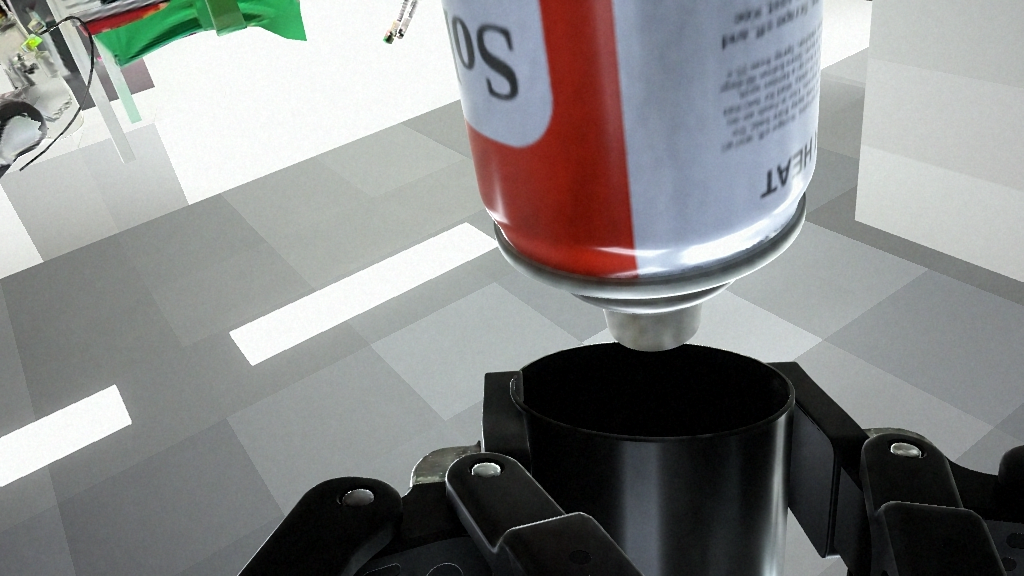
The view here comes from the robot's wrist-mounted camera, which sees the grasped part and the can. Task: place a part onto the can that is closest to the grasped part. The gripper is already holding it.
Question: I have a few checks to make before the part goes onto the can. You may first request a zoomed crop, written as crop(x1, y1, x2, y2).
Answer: crop(520, 146, 950, 576)
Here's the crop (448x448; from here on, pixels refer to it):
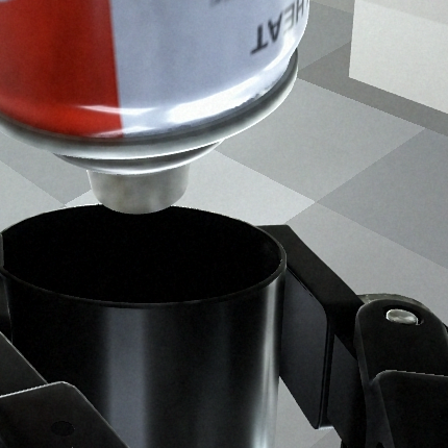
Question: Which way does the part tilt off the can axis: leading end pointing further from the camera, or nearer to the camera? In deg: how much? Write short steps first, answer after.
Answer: Leading end at (133, 245)
30 mm back along its center line: (133, 394)
If it were straight, that would be at (143, 358)
The difference has a component of 42.0 px nearer to the camera
At about 4.0 px/mm, that's 42.0 / 4.0 = 10.5 mm
Its tail end leans asin(10.5 / 30) = 20° that way, so its leading end points further from the camera
Final answer: further, 20°
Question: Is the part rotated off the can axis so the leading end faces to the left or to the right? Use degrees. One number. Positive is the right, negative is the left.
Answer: 5
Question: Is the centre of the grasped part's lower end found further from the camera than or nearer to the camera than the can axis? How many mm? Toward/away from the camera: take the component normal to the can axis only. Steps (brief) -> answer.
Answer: Leading end at (133, 245), can at (140, 186)
Gap along the axis ≈ 13.0 mm
Pushed straight on, it lands at (128, 188)
Its miss has a component of 1.2 px nearer to the camera
Scale that way ≈ 3.46 px/mm
Offset = 1.2 / 3.46 = 0.3 mm
Final answer: nearer, 0.3 mm
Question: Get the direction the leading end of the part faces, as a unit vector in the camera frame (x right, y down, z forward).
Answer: [-0.03, -0.97, -0.23]
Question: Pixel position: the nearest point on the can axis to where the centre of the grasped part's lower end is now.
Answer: (144, 243)
